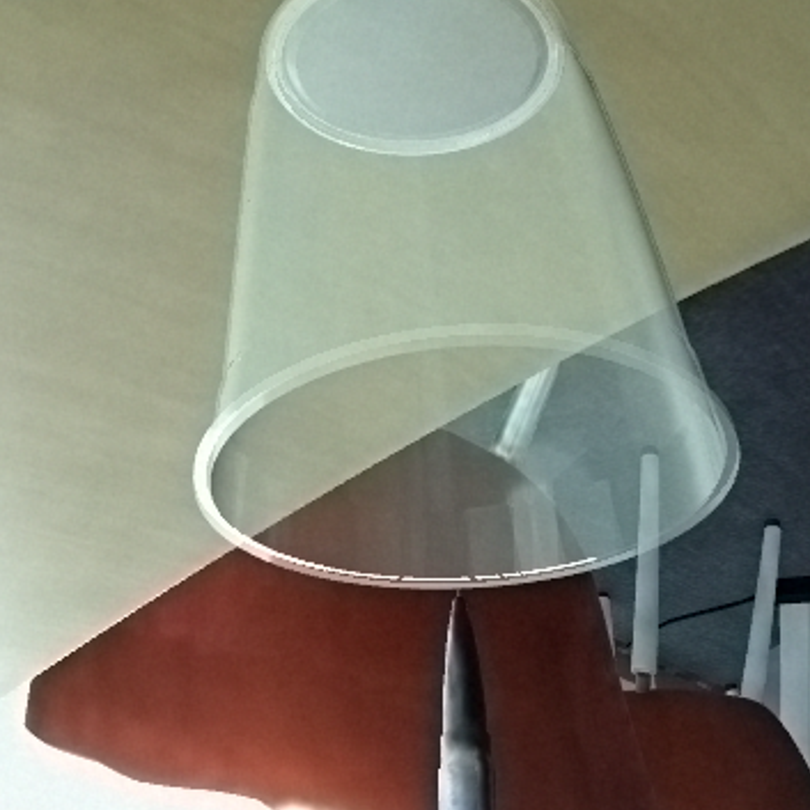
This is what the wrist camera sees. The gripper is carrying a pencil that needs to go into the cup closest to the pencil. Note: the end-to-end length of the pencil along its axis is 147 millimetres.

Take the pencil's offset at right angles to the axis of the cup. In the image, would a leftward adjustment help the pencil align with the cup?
No
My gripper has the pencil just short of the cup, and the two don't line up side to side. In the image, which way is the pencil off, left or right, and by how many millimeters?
Left, 3.7 mm
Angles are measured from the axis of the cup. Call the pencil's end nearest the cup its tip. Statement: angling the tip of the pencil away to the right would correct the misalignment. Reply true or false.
false
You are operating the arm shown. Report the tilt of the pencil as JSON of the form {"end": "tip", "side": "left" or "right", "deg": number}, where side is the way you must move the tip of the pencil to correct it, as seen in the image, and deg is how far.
{"end": "tip", "side": "left", "deg": 2}
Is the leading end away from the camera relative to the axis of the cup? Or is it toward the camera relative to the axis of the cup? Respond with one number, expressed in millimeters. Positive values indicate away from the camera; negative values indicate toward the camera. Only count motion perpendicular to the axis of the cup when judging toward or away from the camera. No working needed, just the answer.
-6.2
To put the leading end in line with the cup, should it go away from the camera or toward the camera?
Away
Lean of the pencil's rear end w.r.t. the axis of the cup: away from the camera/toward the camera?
Toward
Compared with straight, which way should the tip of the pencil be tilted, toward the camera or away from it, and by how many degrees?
Toward the camera, 2°
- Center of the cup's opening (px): (469, 485)
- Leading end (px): (458, 590)
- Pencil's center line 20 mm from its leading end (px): (463, 703)
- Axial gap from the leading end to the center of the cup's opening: 22.9 mm
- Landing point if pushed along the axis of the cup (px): (446, 469)
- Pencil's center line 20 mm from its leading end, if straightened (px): (468, 705)
